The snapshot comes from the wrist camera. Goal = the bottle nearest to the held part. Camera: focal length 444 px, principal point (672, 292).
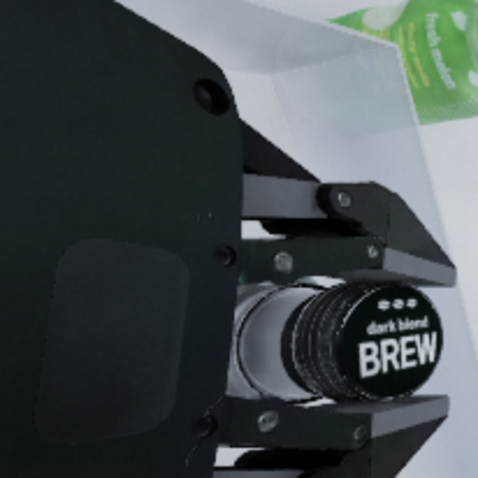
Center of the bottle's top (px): (338, 342)
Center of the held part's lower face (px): (355, 340)
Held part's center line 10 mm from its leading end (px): (379, 340)
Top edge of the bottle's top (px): (341, 289)
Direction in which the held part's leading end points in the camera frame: [-0.95, 0.04, 0.31]
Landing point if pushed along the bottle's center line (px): (345, 340)
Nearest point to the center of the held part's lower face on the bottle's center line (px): (349, 342)
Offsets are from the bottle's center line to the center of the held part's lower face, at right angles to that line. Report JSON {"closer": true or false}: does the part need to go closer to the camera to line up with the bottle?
{"closer": true}
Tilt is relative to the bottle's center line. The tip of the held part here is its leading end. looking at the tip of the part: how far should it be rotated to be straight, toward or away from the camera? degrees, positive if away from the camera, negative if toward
-3.4°
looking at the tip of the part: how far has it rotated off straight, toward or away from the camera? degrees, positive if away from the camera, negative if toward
+3.4°
